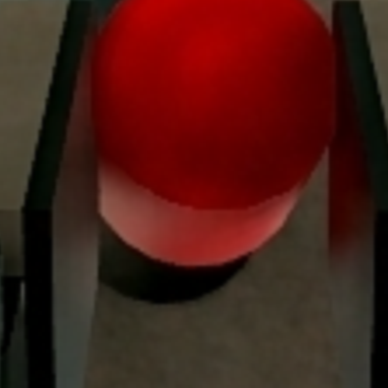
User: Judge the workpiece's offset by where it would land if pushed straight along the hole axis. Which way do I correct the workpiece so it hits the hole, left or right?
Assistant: left
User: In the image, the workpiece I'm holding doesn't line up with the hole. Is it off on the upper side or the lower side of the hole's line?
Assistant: lower
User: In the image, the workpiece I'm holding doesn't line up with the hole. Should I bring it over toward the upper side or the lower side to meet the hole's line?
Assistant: upper
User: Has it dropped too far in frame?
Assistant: Yes
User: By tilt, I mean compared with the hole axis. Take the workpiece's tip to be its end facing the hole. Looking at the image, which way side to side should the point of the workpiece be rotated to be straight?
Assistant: Right
